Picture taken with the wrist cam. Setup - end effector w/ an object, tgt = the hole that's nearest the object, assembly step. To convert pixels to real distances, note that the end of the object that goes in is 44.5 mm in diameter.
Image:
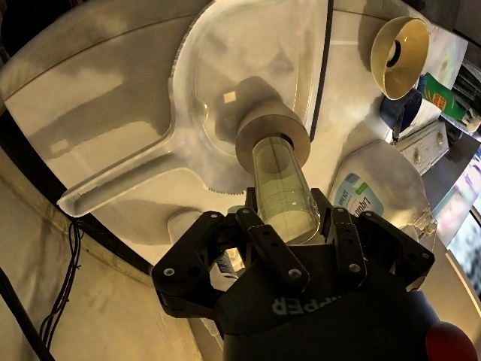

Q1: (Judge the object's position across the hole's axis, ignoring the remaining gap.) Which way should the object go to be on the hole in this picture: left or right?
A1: right
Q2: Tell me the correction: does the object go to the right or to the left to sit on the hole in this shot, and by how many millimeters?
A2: To the right, 1.8 millimeters
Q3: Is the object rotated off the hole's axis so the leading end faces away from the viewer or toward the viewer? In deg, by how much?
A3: 1.2° away
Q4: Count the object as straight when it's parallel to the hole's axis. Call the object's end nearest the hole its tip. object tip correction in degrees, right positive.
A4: 3.9
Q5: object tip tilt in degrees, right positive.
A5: -3.9
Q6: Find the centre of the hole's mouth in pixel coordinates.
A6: [273, 150]
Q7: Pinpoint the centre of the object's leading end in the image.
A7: [272, 155]
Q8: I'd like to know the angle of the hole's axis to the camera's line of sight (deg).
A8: 30.4
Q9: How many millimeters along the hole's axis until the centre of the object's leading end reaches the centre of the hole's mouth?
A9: 10.2 mm
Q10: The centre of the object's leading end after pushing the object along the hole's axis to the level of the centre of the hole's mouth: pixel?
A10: [271, 150]
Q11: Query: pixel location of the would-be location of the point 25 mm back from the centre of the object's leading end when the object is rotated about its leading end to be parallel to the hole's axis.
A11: [274, 168]
